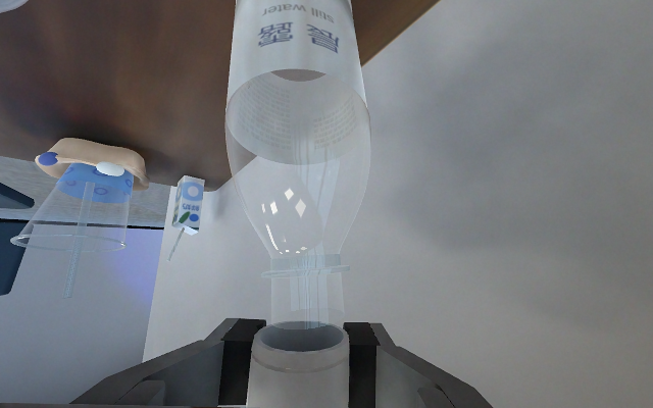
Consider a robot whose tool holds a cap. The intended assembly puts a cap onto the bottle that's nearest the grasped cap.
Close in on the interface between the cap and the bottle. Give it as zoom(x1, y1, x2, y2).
zoom(200, 198, 410, 408)
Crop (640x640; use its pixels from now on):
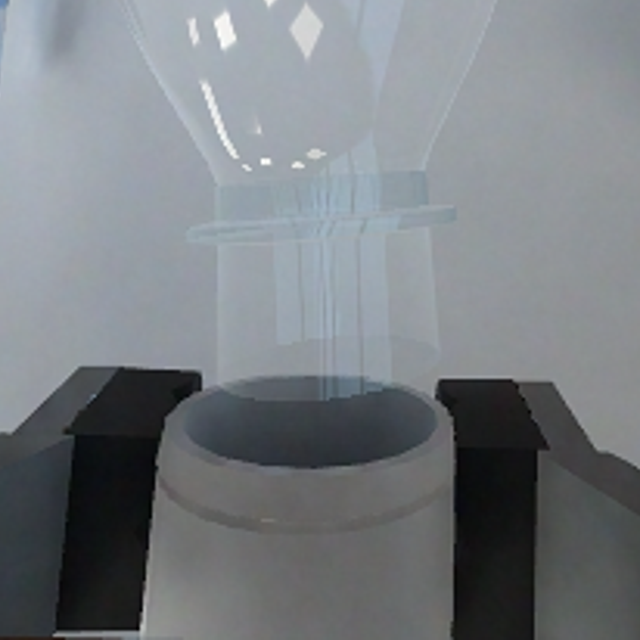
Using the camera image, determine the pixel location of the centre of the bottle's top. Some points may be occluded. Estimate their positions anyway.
(325, 232)
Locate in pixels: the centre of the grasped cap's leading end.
(312, 413)
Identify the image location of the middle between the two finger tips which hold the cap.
(318, 427)
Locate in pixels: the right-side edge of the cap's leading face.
(451, 412)
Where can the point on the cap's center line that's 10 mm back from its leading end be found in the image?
(306, 522)
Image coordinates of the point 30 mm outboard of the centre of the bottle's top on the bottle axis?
(337, 518)
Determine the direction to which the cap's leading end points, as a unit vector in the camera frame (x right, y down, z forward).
[0.03, -0.96, 0.29]
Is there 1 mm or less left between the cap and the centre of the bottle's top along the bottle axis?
No
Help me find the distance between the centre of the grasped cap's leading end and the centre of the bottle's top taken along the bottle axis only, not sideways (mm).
18.3
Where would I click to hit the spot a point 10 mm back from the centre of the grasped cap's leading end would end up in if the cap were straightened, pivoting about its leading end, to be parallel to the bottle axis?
(316, 522)
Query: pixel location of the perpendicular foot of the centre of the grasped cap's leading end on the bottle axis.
(332, 398)
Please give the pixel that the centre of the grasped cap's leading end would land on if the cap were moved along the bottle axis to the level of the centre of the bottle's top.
(306, 236)
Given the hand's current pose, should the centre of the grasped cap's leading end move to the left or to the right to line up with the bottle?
Right
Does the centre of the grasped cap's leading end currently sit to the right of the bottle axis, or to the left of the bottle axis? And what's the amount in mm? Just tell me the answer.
2.3 mm left
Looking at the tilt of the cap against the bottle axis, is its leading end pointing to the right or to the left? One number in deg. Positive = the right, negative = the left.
6.1
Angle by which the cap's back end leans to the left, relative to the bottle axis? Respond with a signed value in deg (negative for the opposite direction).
6.1
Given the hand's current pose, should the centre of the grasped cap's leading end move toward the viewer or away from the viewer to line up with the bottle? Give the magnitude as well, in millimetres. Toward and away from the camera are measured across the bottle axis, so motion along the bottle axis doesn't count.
Hard to tell from this view: somewhere between 8.0 mm toward and 18.0 mm away. A closer look or another angle would help.
